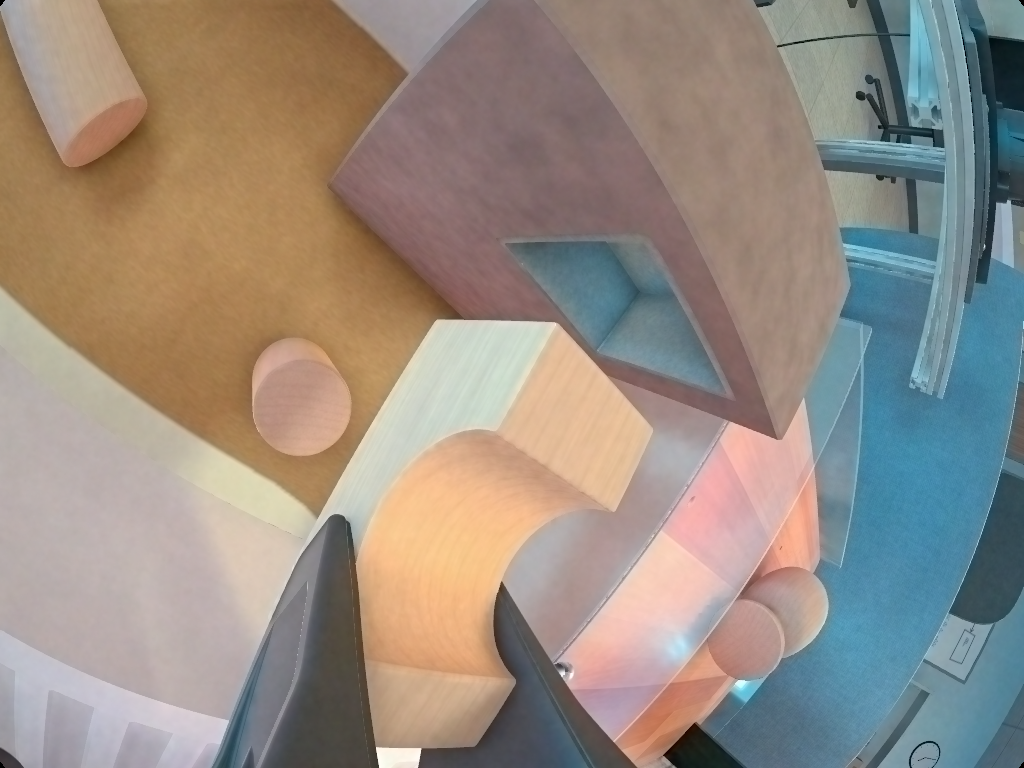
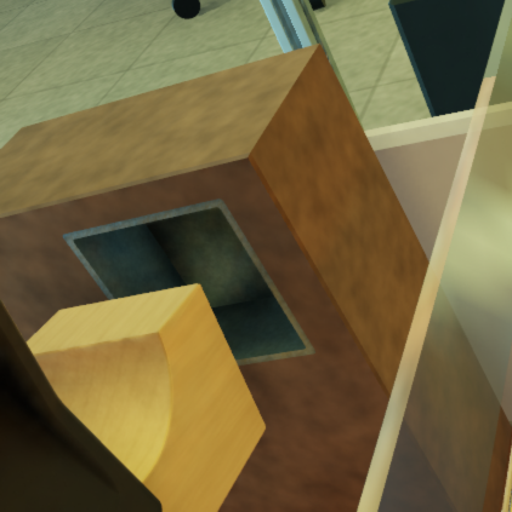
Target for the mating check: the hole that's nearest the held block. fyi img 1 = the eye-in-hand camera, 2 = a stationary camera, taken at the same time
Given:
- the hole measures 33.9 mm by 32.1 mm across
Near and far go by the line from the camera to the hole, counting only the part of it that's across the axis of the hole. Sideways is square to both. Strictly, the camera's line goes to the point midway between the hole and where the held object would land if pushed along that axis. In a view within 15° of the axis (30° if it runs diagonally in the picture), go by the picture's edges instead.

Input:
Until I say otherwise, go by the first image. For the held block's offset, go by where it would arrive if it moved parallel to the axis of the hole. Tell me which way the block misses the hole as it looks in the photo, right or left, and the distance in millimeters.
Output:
Left, 3.4 millimeters

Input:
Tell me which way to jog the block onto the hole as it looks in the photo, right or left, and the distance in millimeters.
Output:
Right, 3.4 millimeters

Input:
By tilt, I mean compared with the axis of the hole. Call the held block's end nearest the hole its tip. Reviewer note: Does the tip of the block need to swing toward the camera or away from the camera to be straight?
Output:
The tip needs to swing 6.1° toward the camera.

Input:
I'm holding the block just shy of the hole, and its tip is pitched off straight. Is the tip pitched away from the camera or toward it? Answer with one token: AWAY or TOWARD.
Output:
AWAY

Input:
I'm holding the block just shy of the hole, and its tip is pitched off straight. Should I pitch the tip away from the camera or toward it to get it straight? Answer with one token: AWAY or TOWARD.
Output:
TOWARD

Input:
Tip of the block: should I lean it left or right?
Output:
Right.

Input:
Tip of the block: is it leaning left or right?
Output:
Left.

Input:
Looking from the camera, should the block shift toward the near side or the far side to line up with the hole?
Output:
Near side

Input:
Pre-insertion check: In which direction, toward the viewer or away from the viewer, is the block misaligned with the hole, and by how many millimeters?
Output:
Away from the viewer, 2.6 mm

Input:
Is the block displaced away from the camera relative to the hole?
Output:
Yes
